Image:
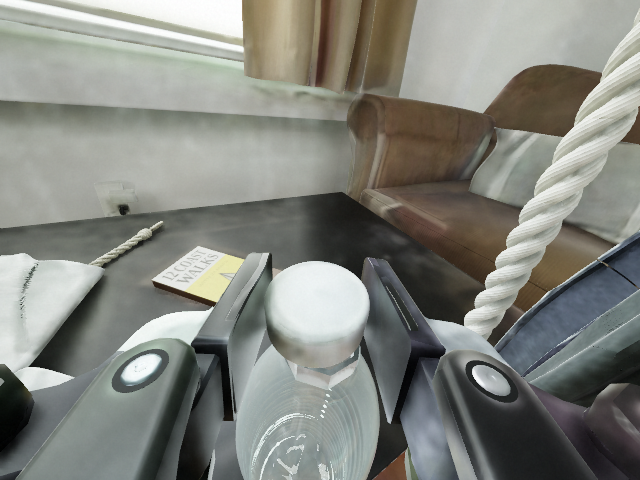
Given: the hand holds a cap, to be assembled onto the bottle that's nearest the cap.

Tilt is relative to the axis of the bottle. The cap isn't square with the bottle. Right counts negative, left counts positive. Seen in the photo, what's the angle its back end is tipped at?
3°

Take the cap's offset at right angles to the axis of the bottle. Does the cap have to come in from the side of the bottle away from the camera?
Yes

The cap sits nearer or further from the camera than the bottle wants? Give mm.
Further, 2.1 mm.

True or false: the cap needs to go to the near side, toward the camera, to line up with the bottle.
True

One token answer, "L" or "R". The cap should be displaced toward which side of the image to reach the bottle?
R

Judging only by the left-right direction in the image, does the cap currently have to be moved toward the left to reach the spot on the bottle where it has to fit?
No
